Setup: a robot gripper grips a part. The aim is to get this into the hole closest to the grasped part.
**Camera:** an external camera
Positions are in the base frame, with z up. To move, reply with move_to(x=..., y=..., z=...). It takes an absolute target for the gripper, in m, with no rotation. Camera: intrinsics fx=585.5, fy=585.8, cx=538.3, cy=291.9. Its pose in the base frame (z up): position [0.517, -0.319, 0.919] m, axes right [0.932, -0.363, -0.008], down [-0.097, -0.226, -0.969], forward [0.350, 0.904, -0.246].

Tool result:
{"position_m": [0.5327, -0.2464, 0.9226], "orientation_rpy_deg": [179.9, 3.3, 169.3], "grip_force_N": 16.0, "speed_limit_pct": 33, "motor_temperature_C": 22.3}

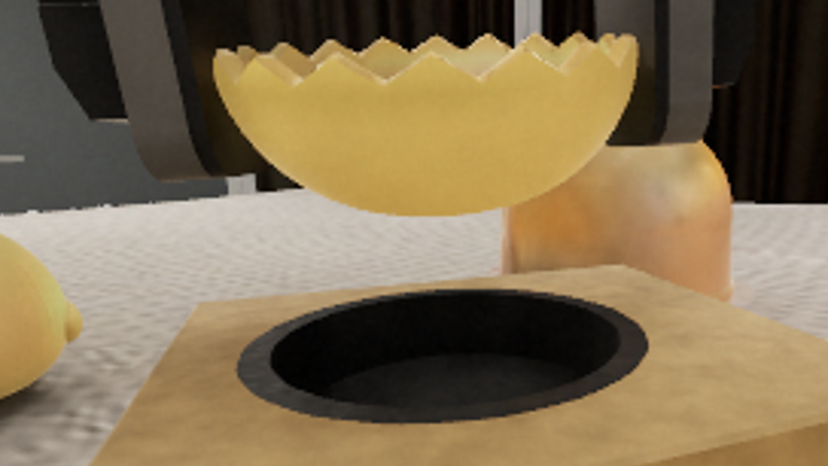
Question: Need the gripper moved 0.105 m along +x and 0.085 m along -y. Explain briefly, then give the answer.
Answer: Now at [0.5327, -0.2464, 0.9226]
Move by [0.1050, -0.0850, 0.0000]
x: 0.5327 + 0.1050 = 0.6377
y: -0.2464 - 0.0850 = -0.3314
z: 0.9226 + 0.0000 = 0.9226
Answer: move_to(x=0.6377, y=-0.3314, z=0.9226)
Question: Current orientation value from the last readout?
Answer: [179.9, 3.3, 169.3]
